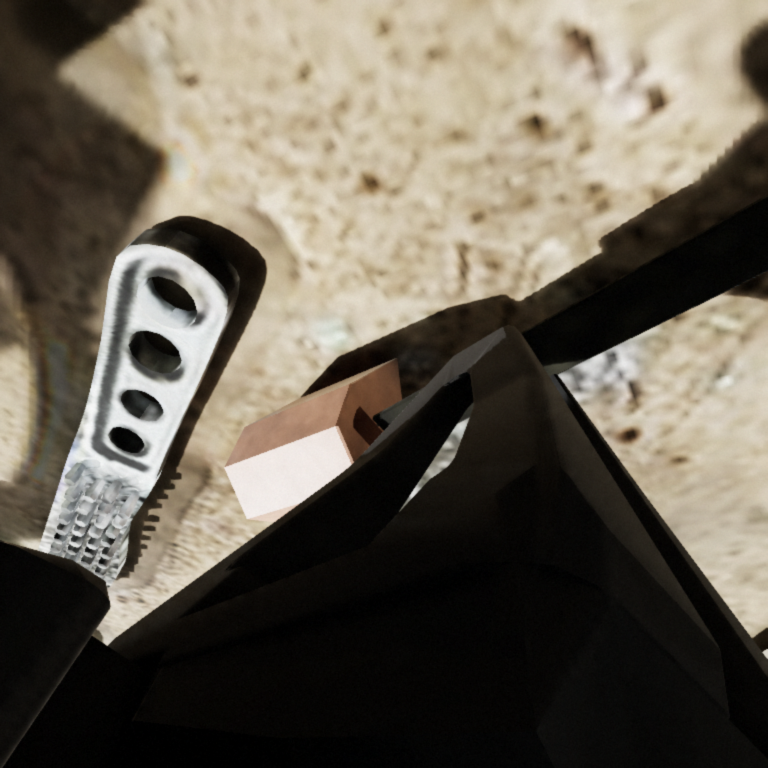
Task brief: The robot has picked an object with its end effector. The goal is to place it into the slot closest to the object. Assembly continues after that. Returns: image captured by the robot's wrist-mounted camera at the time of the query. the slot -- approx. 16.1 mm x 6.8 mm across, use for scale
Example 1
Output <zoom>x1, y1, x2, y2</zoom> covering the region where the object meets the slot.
<zoom>320, 370, 440, 490</zoom>
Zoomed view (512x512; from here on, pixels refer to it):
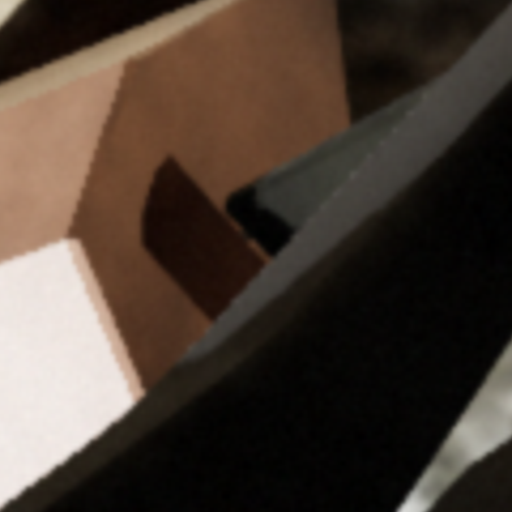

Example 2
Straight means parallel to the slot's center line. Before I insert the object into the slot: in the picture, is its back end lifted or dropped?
Lifted

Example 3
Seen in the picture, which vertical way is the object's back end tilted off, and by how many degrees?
Up, 6.9°

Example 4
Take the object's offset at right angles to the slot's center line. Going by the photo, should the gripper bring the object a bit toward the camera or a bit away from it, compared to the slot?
A bit away from the camera, 2.1 mm.

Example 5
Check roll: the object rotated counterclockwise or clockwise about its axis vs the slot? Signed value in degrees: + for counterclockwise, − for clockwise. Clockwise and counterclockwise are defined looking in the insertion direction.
-6.0

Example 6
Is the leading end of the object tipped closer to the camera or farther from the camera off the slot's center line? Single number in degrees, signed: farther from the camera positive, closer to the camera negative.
6.8

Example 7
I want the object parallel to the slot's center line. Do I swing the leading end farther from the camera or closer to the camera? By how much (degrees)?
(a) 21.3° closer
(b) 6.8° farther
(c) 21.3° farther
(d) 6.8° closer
d
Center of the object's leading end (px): [290, 271]
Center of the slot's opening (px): [236, 289]
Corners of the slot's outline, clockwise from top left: [163, 146], [330, 336], [308, 429], [134, 237]
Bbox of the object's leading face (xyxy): [219, 197, 359, 343]
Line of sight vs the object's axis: 52.4°
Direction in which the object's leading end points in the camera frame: [-0.70, 0.42, 0.58]
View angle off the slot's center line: 57.7°
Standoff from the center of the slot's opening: 0.0048 m
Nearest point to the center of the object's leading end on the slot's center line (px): [309, 264]
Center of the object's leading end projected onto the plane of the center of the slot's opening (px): [217, 296]
